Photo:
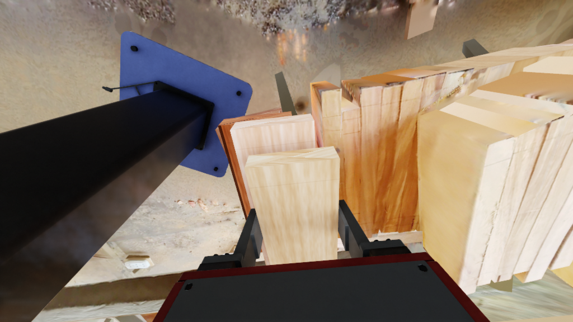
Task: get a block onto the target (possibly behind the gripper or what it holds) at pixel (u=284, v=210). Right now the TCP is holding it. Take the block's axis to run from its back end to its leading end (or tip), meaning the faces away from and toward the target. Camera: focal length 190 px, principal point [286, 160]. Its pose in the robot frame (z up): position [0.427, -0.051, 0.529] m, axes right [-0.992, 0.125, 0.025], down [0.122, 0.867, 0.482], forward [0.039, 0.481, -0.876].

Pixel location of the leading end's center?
[299, 228]
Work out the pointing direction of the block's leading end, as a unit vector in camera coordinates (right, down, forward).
[-0.01, -0.50, 0.87]
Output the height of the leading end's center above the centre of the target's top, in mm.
9.2 mm
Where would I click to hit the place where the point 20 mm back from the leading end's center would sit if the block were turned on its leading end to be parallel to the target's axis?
[301, 243]
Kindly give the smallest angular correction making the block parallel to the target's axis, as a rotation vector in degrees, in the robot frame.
[1, -1, 0]
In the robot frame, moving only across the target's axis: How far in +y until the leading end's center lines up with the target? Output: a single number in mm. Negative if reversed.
-21.1
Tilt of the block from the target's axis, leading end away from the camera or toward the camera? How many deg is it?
toward, 1.2 deg
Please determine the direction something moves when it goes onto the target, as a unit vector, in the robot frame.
[0.00, 0.00, -1.00]
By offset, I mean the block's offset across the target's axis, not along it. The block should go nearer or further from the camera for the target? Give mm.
Nearer, 20.1 mm.
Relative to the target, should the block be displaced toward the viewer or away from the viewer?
Toward the viewer
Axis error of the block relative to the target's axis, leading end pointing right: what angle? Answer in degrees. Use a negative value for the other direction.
0.8
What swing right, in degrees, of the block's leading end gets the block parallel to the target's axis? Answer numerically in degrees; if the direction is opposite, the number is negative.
-0.8
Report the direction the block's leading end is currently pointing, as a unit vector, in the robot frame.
[-0.02, -0.02, -1.00]
